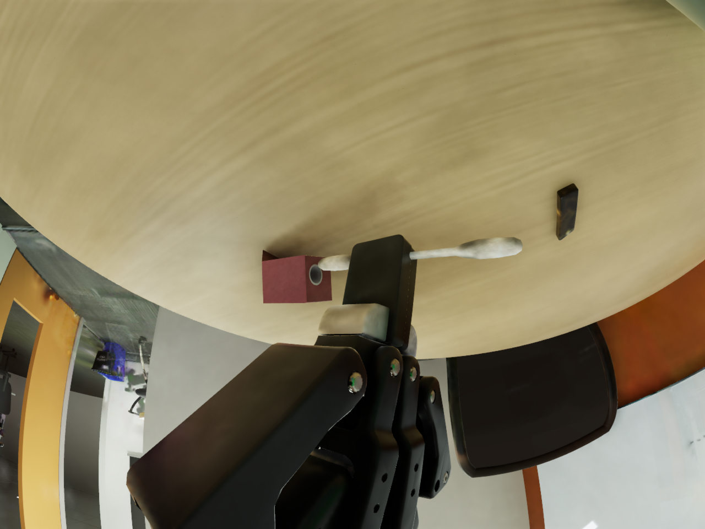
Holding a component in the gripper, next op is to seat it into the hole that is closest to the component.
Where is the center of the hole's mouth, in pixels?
[315, 274]
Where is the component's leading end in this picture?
[319, 264]
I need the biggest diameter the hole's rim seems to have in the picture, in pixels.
18
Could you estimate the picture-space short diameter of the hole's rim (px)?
11
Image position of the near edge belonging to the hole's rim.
[310, 275]
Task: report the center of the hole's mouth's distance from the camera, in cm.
13.6 cm
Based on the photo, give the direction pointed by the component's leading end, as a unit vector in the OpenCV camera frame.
[-0.78, 0.07, 0.62]
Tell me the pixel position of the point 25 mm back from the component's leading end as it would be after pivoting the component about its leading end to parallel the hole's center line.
[370, 258]
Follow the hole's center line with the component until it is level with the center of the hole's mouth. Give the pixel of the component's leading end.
[311, 265]
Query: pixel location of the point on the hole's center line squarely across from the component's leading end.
[324, 273]
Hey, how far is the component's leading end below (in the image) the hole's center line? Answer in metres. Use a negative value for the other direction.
-0.004
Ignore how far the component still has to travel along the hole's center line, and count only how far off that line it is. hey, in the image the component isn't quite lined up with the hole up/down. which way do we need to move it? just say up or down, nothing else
down
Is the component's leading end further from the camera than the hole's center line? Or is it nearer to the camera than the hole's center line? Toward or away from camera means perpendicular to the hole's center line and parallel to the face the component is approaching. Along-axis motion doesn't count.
nearer
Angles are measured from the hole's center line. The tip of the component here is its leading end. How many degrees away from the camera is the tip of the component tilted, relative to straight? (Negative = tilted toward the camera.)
6°
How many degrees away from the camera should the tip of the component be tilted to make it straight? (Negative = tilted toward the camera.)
-6°
